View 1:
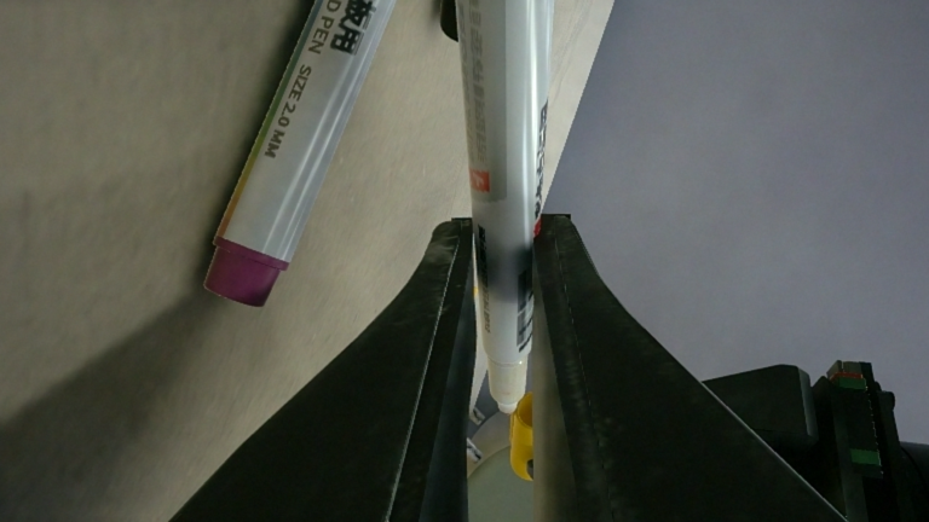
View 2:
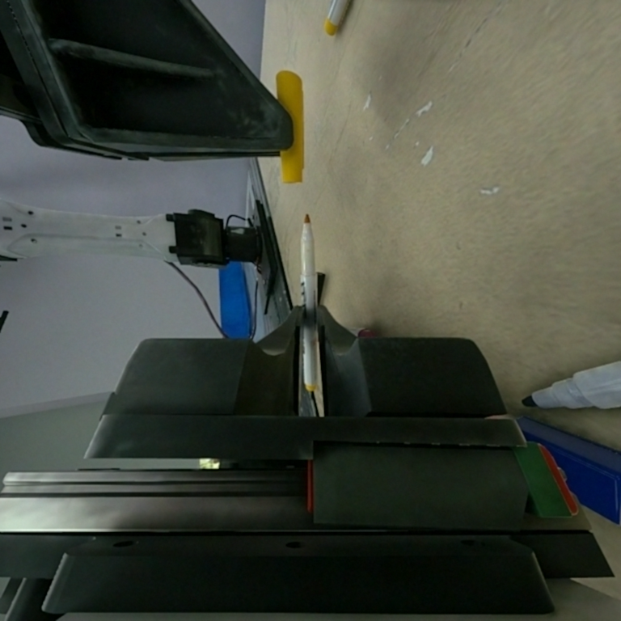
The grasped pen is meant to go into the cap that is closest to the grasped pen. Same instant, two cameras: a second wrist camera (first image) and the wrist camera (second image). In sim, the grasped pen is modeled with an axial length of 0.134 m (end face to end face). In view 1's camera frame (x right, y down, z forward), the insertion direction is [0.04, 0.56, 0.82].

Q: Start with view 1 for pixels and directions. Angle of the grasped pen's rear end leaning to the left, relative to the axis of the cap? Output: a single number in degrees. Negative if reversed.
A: 1
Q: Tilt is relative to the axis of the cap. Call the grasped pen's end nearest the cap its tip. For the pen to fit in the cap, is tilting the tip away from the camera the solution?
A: Yes
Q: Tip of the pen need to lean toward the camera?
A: No
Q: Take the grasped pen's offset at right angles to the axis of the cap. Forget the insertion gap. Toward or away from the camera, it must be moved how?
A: Away from the camera
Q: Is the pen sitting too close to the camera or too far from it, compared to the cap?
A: Too close
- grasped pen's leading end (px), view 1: [507, 413]
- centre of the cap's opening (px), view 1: [536, 410]
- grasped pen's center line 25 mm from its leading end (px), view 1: [507, 363]
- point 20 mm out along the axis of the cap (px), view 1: [539, 378]
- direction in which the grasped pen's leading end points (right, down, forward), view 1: [0.05, 0.60, 0.80]
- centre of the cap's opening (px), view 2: [292, 182]
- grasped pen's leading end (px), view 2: [307, 213]
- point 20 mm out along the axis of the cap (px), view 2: [294, 222]
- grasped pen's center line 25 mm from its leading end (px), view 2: [308, 259]
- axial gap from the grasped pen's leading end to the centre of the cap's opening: 15 mm
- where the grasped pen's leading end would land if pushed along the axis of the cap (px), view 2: [306, 182]
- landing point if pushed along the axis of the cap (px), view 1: [506, 434]
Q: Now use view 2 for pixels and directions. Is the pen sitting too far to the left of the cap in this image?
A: No
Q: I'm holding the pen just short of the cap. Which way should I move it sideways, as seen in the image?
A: Left.
